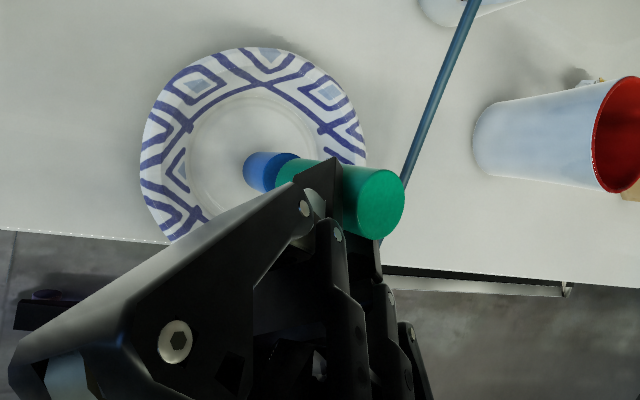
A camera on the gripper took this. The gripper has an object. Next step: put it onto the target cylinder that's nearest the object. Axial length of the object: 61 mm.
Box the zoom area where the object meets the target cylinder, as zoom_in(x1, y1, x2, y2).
zoom_in(250, 100, 430, 280)
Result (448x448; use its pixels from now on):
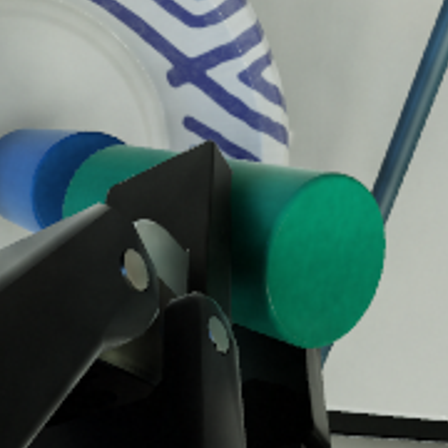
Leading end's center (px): [118, 210]
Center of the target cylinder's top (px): [93, 194]
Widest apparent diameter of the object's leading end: 131 px
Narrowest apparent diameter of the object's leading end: 108 px
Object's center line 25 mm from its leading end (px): [190, 228]
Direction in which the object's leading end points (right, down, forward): [-0.61, -0.17, 0.78]
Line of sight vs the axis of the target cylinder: 19°
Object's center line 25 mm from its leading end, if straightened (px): [165, 223]
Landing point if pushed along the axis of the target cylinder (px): [91, 202]
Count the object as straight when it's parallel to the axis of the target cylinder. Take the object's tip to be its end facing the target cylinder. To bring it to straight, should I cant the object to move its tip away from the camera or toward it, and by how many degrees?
Tip away from the camera, 13°
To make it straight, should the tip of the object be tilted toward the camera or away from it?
The tip should be tilted 13° away from the camera.
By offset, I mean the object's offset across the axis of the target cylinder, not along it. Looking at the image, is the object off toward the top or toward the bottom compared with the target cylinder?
It's off toward the bottom of the image.
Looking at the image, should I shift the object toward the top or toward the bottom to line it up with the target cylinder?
Shift it toward the top of the image.
